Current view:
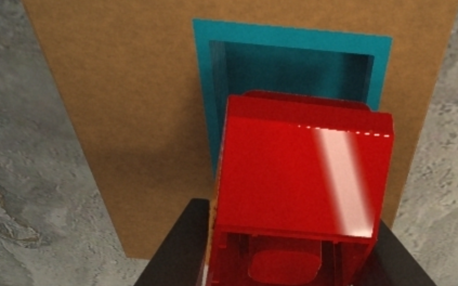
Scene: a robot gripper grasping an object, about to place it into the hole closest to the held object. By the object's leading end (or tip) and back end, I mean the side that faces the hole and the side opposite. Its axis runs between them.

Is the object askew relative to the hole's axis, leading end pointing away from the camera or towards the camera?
away

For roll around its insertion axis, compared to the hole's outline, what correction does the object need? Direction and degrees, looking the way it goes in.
Counterclockwise 9°

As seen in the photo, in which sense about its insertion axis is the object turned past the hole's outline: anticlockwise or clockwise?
clockwise
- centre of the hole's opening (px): x=288, y=142
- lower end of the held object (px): x=284, y=177
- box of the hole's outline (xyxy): [208, 39, 374, 216]
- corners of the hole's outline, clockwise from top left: x=208, y=39, x=374, y=55, x=346, y=216, x=227, y=205
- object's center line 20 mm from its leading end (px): x=284, y=255
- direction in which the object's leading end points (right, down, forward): [-0.01, -0.82, 0.57]
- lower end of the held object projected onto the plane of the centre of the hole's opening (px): x=289, y=143
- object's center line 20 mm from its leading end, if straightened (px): x=274, y=256
